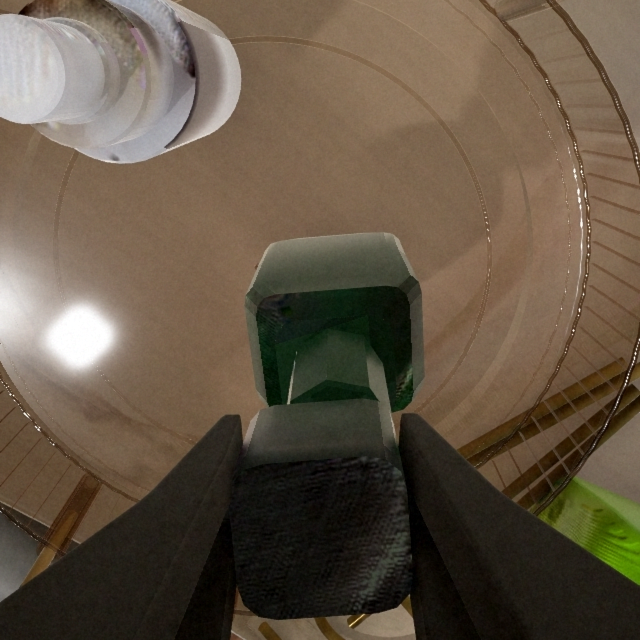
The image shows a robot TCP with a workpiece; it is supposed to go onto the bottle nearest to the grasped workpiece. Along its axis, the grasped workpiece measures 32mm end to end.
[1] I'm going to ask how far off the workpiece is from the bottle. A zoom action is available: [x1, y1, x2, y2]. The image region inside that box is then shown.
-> [190, 300, 530, 640]
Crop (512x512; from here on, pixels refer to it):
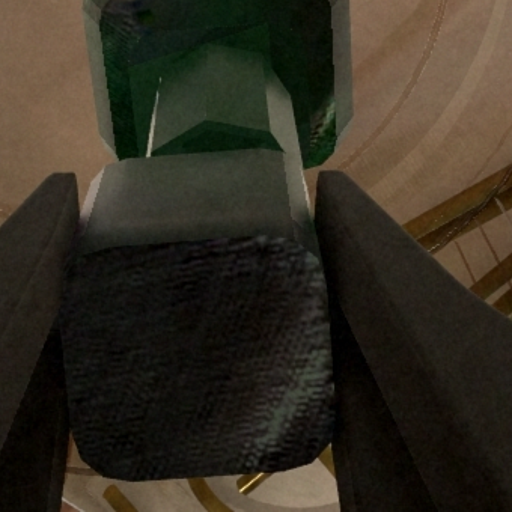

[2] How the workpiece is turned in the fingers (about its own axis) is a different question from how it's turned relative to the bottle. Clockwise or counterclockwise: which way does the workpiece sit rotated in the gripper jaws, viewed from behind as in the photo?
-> Counterclockwise

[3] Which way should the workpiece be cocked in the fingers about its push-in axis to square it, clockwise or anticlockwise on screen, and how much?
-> clockwise, 5°

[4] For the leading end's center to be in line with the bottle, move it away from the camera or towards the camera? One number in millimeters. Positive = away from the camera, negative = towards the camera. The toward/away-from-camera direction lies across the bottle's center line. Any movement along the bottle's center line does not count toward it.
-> -5.8

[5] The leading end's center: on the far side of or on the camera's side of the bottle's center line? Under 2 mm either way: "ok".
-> far side

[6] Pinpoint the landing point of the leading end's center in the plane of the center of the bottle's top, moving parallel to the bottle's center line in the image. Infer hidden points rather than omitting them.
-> (202, 229)

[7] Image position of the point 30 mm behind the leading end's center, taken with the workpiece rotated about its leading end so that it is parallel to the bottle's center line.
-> (198, 412)

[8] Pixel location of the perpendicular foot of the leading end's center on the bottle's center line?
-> (222, 219)

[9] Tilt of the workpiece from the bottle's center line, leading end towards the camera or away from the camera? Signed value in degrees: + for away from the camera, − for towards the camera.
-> +14

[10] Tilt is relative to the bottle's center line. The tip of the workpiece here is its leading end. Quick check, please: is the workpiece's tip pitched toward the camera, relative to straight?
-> No

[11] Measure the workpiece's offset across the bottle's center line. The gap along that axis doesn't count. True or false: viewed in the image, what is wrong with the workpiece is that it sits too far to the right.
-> False

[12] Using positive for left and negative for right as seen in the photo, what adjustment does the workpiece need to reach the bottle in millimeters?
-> -2.7 mm

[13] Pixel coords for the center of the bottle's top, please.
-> (221, 194)

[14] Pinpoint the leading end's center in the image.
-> (202, 255)
